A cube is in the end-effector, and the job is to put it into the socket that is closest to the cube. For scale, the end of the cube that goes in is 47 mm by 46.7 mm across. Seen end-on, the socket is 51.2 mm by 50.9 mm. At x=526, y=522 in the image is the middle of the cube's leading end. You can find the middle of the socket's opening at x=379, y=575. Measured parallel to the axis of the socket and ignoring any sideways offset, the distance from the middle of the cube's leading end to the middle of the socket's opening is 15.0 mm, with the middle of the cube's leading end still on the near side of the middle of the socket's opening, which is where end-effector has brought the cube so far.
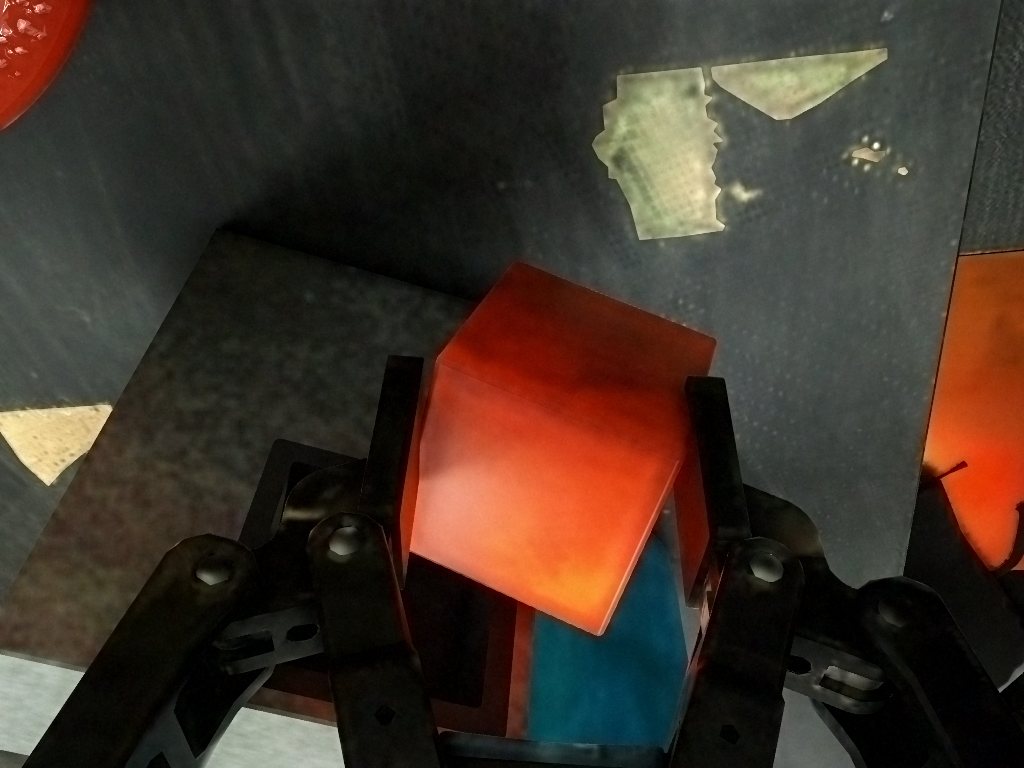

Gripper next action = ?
Tilt the cube's back end 4 degrees to the right and 7 degrees toward the viewer, pivoting on its leading end. Twist it 16 degrees anticlockwise, as seen from its back end. Shift the cube 25 mm to the left and 18 mm toward the viewer. Then slide it straight in.
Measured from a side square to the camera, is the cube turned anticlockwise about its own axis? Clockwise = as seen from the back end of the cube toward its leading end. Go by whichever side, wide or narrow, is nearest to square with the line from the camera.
no
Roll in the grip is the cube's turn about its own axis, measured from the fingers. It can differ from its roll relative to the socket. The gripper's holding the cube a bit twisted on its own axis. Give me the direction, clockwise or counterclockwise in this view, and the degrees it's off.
Clockwise, 17°
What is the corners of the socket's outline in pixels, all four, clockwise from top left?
x=293, y=460, x=502, y=514, x=480, y=709, x=227, y=652
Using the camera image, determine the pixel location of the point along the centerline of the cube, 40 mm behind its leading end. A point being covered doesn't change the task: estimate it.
x=580, y=378
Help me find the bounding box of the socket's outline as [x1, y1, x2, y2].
[227, 460, 502, 709]
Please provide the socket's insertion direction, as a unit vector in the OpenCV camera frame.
[-0.29, 0.70, 0.66]
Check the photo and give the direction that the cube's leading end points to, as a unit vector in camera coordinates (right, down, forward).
[-0.26, 0.79, 0.56]
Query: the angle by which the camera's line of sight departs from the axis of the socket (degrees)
35 degrees
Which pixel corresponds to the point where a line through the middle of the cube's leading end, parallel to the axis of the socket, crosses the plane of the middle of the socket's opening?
x=507, y=560
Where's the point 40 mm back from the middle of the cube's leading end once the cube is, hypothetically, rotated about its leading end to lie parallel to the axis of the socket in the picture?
x=588, y=397
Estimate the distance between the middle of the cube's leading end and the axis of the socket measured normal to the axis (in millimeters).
30 mm
